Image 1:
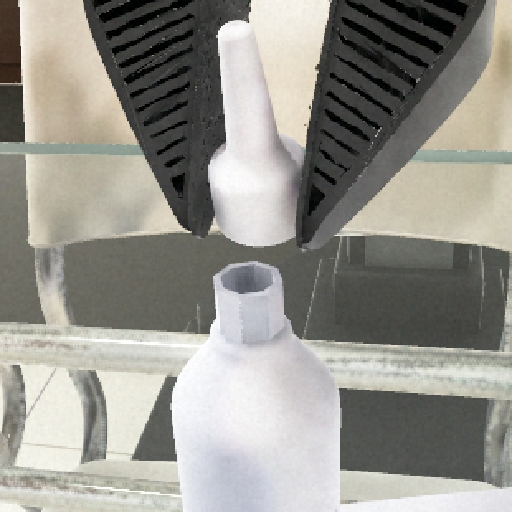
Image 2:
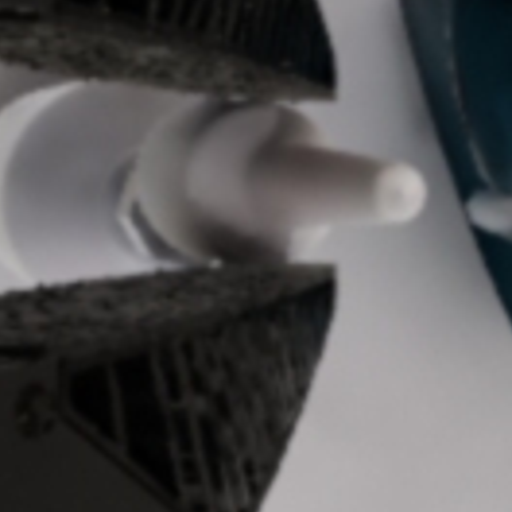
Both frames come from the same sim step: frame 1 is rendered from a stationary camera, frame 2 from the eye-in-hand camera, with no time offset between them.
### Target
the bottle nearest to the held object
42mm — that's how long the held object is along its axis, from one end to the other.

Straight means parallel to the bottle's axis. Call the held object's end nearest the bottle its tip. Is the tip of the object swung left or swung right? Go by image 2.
It's swung left.

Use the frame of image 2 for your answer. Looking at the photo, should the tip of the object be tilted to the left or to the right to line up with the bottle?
To the right.

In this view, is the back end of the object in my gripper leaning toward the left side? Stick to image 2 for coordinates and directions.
No

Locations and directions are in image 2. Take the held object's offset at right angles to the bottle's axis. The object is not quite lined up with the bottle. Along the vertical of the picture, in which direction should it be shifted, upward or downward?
Downward

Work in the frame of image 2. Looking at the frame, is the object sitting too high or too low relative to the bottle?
Too high

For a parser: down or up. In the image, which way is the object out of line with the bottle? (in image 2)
up
